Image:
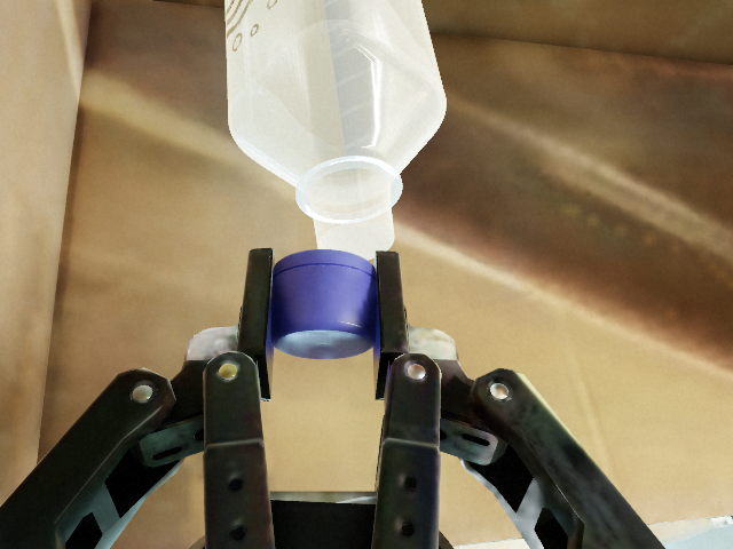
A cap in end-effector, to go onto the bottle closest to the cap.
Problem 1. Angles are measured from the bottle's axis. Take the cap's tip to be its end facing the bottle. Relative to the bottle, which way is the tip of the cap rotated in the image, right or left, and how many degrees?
Right, 6.7 degrees
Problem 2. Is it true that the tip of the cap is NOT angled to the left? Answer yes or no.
yes
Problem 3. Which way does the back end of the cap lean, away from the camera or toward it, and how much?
Away from the camera, 4.6 degrees.
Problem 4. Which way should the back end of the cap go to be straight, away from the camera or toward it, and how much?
Toward the camera, 4.6 degrees.
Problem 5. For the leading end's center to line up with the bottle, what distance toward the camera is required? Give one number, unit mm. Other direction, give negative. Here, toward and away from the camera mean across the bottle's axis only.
-5.2
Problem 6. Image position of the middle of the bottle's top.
x=356, y=242
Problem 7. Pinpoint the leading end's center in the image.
x=324, y=271
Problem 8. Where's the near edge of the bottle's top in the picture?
x=354, y=221
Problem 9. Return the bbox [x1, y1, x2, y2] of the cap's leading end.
[272, 247, 376, 291]
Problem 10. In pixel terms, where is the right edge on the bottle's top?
x=395, y=238
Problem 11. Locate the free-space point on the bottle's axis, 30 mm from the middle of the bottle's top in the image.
x=369, y=335
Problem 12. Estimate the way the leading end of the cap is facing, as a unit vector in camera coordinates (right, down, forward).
[-0.01, -0.91, 0.41]
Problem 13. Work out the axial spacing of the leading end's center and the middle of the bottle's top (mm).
11.2 mm
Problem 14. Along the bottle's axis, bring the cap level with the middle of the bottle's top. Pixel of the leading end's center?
x=321, y=237
